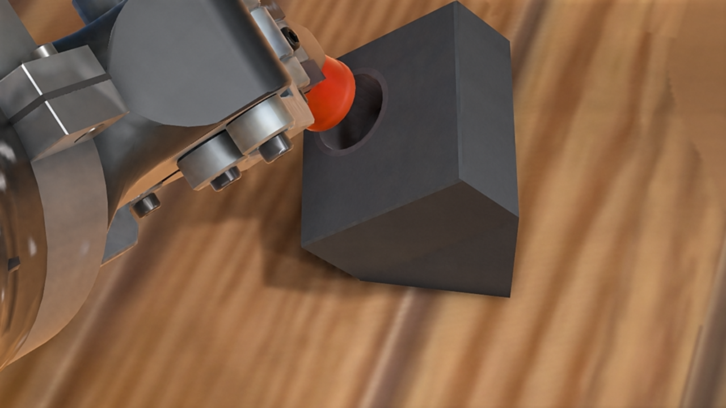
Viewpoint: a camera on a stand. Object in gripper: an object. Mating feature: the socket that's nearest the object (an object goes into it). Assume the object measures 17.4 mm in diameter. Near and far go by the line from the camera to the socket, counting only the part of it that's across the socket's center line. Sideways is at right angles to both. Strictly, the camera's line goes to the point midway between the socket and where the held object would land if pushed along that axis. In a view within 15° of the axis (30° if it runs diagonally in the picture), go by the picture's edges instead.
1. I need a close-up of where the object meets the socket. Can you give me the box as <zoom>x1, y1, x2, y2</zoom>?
<zoom>270, 60, 410, 200</zoom>
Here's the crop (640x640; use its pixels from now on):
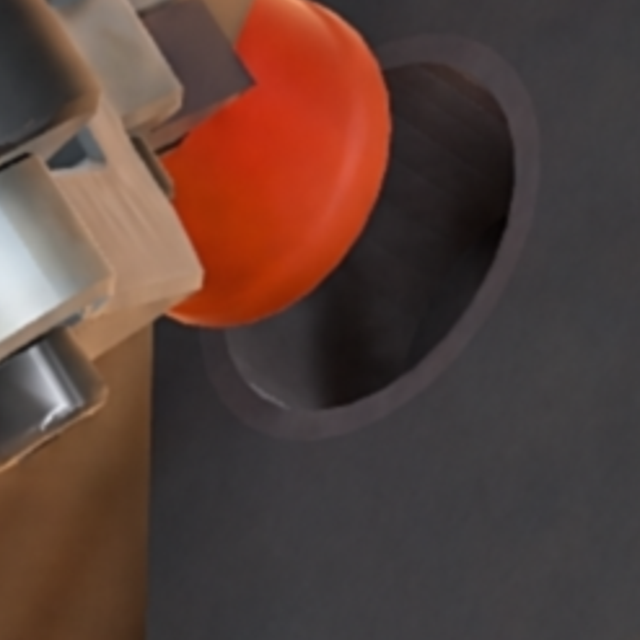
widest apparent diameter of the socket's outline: 381 px
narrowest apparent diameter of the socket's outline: 242 px
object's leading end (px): (253, 166)
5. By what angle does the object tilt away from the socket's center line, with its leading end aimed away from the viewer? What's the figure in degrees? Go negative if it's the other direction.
+9
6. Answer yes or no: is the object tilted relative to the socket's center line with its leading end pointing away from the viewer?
yes
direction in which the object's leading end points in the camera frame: [0.57, 0.28, 0.77]
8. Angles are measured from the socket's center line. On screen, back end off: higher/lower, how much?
Lower, 3°
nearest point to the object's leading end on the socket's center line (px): (257, 164)
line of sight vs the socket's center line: 51°
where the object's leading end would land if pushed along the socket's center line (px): (362, 237)
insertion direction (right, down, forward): [0.64, 0.39, 0.66]
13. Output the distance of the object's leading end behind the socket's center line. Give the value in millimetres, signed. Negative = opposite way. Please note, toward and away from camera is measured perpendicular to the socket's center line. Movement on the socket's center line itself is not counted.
0
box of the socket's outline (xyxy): [222, 62, 514, 410]
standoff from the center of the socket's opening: 9 mm
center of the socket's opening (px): (366, 235)
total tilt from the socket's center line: 10°
